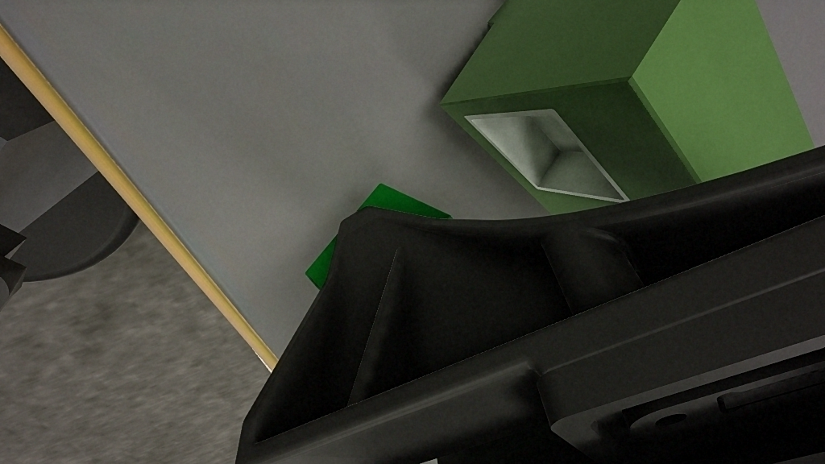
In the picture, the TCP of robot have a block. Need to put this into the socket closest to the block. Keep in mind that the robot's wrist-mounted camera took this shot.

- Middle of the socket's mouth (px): x=543, y=157
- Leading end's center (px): x=443, y=231
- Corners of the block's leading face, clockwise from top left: x=379, y=181, x=451, y=214, x=508, y=282, x=438, y=243
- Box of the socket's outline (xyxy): [470, 114, 625, 200]
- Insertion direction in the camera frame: [0.55, -0.83, 0.07]
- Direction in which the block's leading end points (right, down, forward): [0.62, -0.77, 0.13]
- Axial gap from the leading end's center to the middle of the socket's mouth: 37.0 mm
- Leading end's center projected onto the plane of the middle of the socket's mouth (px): x=503, y=141
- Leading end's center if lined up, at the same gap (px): x=481, y=253
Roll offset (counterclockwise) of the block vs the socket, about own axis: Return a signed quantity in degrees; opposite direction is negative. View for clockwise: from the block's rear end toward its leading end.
-12.7
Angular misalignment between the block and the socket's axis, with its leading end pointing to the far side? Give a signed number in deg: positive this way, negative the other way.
4.0
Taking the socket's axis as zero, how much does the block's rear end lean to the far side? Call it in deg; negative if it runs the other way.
-4.0
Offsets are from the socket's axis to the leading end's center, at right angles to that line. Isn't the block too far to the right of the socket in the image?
No
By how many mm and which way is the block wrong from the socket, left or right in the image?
14.0 mm left
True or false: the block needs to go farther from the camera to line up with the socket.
False
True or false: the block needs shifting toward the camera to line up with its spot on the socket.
True
